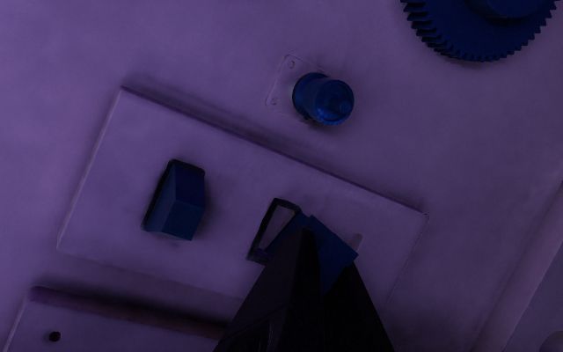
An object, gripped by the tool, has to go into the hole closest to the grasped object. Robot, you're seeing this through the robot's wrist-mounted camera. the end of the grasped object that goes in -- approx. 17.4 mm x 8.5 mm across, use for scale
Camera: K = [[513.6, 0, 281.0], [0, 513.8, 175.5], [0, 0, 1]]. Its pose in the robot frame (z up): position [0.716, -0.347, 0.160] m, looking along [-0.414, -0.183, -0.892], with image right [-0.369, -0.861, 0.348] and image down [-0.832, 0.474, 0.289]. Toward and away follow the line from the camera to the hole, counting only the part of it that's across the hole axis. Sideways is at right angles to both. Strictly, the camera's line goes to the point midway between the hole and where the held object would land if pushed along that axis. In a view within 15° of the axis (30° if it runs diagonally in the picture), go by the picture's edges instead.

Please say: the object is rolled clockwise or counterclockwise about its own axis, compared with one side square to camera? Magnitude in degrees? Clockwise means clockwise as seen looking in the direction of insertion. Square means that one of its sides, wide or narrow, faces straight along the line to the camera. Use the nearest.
counterclockwise, 7.3°
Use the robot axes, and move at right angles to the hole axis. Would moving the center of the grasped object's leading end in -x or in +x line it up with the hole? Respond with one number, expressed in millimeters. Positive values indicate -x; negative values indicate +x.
-1.7
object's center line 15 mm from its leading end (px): [308, 256]
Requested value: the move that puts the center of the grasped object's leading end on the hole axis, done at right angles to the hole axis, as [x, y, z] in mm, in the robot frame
[1.7, 2.9, 0.0]
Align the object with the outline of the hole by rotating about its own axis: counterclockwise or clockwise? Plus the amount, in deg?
counterclockwise, 17.5°
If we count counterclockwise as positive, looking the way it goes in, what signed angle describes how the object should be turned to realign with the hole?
17.5°
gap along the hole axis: 2.6 mm
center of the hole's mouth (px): [277, 234]
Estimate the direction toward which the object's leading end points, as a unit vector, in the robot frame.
[-0.01, 0.00, -1.00]
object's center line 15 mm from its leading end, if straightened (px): [308, 257]
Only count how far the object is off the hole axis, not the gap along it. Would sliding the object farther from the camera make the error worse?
Yes
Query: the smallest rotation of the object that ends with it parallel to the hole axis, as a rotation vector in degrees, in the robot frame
[0, -1, 0]
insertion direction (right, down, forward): [-0.35, -0.29, 0.89]
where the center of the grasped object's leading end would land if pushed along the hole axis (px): [287, 234]
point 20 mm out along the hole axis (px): [301, 261]
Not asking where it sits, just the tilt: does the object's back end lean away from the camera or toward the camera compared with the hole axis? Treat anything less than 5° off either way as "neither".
neither
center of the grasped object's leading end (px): [290, 237]
